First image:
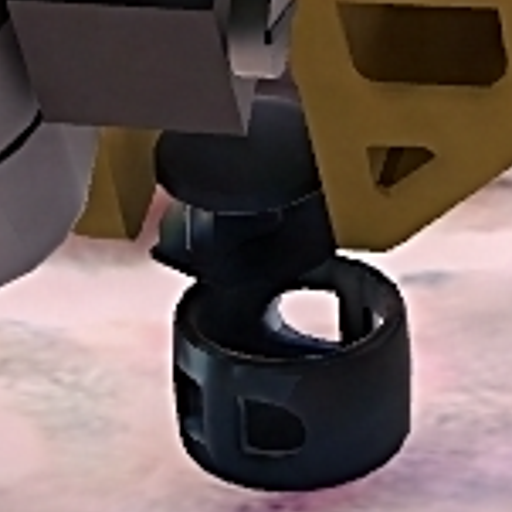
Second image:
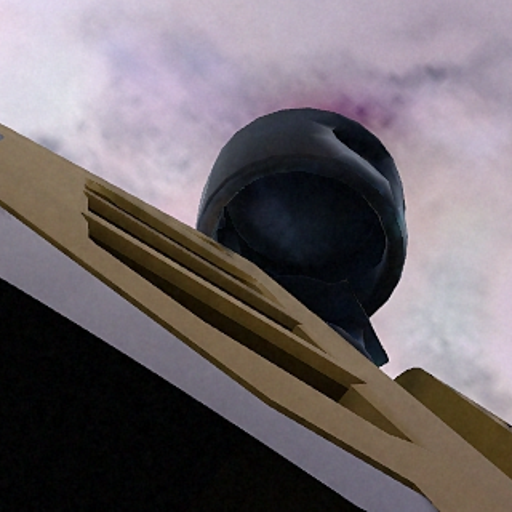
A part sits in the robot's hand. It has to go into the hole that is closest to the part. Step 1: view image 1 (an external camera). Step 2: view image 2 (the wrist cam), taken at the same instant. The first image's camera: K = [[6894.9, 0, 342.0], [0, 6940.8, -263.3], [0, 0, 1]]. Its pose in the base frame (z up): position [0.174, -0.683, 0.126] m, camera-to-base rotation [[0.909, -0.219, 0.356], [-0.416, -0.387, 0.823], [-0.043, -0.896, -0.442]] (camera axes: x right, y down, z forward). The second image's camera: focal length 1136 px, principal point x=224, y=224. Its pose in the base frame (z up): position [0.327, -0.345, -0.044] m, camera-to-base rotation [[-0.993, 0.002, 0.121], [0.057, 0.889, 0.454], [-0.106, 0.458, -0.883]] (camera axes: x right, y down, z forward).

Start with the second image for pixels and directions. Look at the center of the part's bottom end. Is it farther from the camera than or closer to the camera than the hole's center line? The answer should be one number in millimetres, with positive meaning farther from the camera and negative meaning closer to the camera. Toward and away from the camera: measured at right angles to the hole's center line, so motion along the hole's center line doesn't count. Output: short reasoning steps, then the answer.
The second image: leading end at x=291, y=349, hole at x=298, y=253
The first image: leading end at x=252, y=235, hole at x=289, y=306
Let g be the gap along the axis, d the offset away from the second image's camera, and s the offset to the right in the second image
s ≈ 0.2 mm
In the second image it looks 7.5 mm out along the axis: 0.48 g + 0.88 d = 7.5
In the first image it looks 5.1 mm out along the axis: 0.86 g + 0.49 d - 0.14 s = 5.1
Solving: g = 1.6 mm, d = 7.6 mm
Answer: 7.6
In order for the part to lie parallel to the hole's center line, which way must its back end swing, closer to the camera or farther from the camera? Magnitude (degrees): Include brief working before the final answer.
Leading end at x=291, y=349
10 mm back along its center line: x=290, y=422
If it were straight, that would be at x=284, y=428
The difference has a component of 6.3 px closer to the camera
At about 11.48 px/mm, that's 6.3 / 11.48 = 0.5 mm
Its back end leans asin(0.5 / 10) = 3° that way, so its leading end points farther from the camera
Answer: Farther, 3 deg
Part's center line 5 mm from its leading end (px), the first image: x=247, y=175
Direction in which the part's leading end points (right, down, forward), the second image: [0.07, -0.41, 0.91]
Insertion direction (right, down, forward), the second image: [0.11, -0.46, 0.88]
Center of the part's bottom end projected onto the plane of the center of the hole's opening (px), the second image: x=292, y=339
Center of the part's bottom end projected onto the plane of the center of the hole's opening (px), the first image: x=253, y=254
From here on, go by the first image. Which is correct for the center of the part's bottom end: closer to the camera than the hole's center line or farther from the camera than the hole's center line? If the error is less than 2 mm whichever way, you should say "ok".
Farther
